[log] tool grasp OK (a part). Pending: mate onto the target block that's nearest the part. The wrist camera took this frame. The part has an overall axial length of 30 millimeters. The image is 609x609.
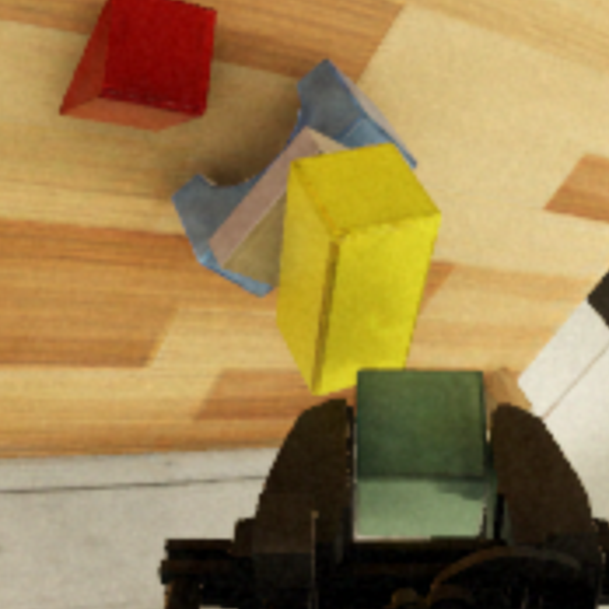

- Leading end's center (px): [417, 401]
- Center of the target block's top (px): [375, 313]
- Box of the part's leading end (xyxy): [355, 365, 483, 433]
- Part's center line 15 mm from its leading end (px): [418, 454]
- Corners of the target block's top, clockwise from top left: [335, 239], [446, 214], [406, 373], [313, 400]
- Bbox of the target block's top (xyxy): [313, 214, 446, 400]
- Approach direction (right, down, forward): [-0.46, -0.73, 0.50]
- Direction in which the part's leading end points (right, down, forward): [-0.04, -0.80, 0.60]
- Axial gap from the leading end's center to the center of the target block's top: 23.6 mm
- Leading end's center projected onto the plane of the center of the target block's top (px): [376, 331]
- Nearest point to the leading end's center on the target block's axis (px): [417, 384]
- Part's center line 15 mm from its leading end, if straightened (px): [445, 449]

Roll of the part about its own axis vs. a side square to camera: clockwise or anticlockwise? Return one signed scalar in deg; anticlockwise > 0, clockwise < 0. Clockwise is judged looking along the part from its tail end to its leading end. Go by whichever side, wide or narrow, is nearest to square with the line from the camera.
-3

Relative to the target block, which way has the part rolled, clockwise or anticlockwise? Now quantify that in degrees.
8 degrees anticlockwise

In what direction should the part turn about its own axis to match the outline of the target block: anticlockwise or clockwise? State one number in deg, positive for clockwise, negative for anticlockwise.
8

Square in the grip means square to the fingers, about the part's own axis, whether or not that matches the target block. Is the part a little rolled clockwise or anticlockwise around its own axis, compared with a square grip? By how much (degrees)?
1 degree clockwise

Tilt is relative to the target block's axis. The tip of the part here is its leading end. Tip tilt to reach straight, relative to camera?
9° toward the camera.

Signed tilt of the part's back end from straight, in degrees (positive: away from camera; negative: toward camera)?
-9°

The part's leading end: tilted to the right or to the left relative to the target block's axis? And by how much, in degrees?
24 degrees right

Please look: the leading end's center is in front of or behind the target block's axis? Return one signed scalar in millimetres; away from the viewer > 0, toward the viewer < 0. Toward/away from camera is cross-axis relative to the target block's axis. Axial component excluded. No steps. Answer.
7.2

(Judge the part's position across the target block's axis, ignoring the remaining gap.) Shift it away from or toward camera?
Toward
